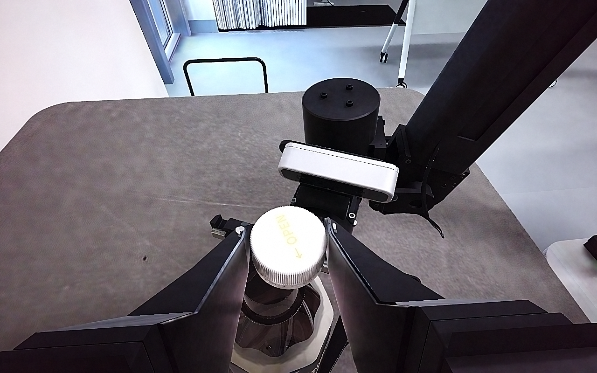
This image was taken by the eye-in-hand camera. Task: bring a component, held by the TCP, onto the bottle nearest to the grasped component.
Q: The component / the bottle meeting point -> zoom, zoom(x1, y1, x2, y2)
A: zoom(180, 180, 340, 340)
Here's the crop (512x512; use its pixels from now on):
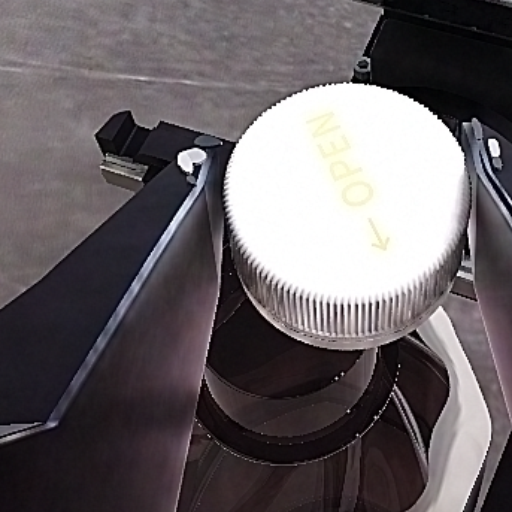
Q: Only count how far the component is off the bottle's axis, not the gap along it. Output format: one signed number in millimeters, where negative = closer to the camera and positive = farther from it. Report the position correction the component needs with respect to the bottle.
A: -5.7
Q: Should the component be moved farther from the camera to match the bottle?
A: No
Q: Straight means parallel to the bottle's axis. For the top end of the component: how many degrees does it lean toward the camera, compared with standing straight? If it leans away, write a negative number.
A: +3°
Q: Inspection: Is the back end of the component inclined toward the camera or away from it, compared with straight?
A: The back end is inclined 3° toward the camera.
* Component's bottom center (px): [348, 237]
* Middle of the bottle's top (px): [283, 304]
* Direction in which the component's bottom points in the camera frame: [-0.02, 0.63, 0.78]
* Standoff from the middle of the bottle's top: 5.2 mm
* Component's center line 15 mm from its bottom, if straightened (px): [346, 175]
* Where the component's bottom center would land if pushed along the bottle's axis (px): [349, 257]
